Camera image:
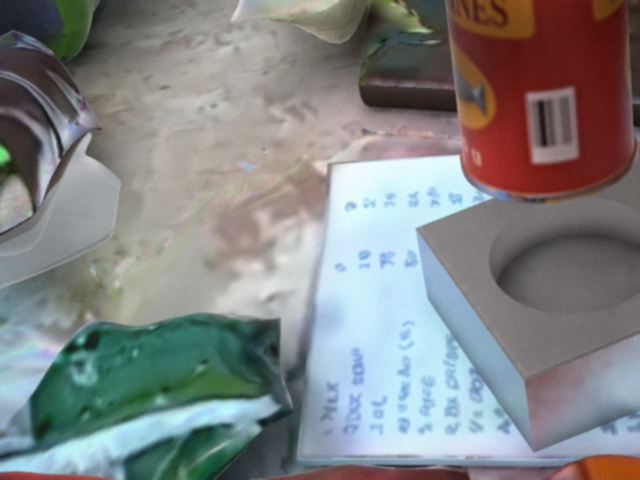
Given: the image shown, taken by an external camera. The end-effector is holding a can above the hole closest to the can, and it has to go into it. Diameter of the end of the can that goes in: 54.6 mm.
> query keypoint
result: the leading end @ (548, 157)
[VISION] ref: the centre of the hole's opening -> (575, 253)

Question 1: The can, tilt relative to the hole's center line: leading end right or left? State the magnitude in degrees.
Left, 1°
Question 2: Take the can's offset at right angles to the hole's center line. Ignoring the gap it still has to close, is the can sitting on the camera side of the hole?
No
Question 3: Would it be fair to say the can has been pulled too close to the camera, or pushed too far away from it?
pushed
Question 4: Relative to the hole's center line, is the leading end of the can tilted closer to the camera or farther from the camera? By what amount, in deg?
Closer, 8°
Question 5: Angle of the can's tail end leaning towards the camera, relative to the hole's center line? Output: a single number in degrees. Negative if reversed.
-8
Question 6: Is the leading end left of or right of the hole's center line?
Left
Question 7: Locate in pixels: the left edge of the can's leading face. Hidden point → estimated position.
(460, 165)
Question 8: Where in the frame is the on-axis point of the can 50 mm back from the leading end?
(536, 12)
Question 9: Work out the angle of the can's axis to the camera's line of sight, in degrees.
59°
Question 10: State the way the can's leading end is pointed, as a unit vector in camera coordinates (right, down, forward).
[0.14, 0.83, 0.54]
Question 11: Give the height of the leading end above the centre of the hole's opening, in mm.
37.9 mm
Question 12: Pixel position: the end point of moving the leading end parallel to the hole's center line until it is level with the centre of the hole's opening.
(557, 247)
